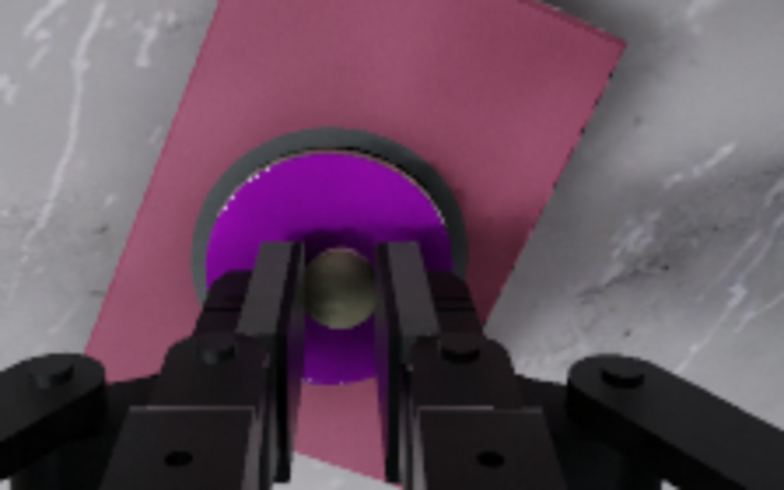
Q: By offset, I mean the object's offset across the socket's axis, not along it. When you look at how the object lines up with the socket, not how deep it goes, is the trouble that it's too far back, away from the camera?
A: No
